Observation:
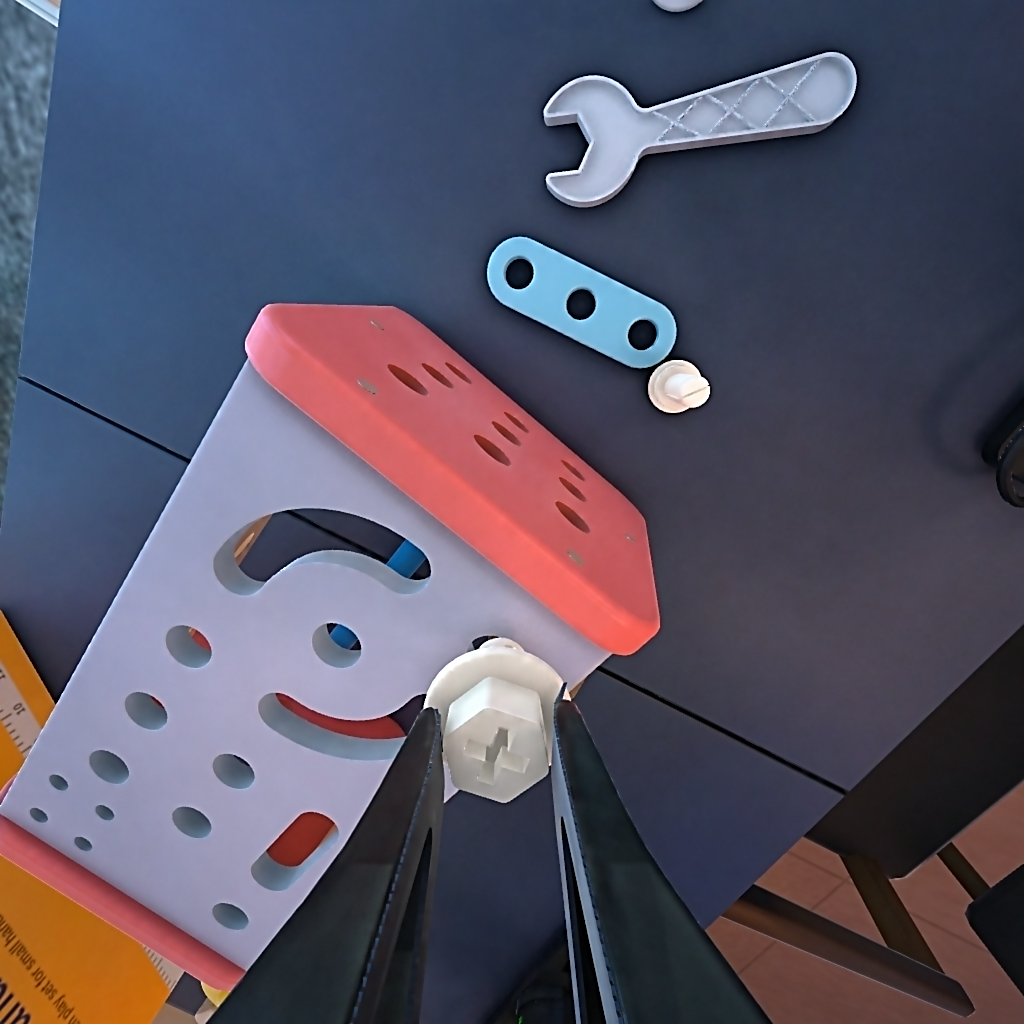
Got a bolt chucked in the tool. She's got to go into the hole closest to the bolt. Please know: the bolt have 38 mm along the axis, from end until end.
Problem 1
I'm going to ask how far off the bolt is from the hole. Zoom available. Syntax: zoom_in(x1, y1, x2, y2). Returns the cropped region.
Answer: zoom_in(370, 570, 610, 810)
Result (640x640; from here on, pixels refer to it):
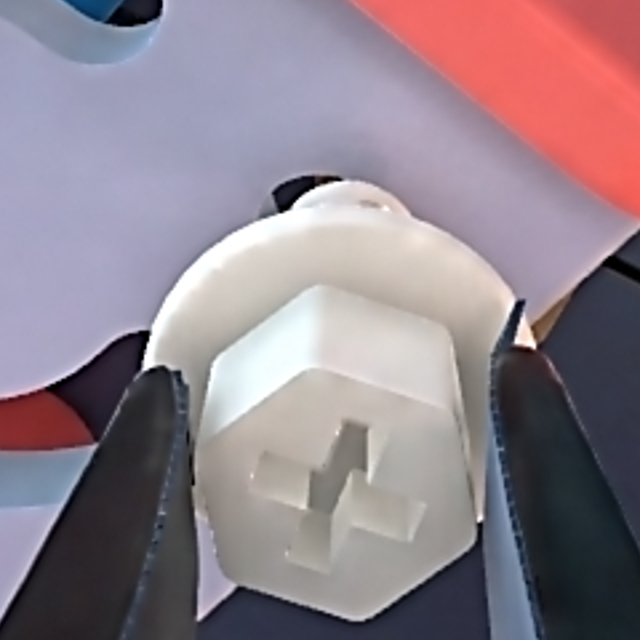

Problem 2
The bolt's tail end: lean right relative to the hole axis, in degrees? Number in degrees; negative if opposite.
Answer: +6

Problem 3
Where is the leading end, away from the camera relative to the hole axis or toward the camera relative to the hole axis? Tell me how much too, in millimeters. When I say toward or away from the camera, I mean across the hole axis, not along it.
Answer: toward, 4.6 mm

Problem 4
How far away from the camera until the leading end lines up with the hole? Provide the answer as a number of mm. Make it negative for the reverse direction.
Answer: +4.6

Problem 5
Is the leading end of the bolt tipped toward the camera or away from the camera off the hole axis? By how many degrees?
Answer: away, 7°

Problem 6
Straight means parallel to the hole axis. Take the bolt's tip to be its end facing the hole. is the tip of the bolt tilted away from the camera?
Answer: yes
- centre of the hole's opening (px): (324, 238)
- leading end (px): (345, 232)
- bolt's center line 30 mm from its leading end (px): (335, 426)
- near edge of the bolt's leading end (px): (360, 176)
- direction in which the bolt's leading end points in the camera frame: [0.00, -0.21, 0.98]
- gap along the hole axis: 4.4 mm
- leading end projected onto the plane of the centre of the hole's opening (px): (352, 208)
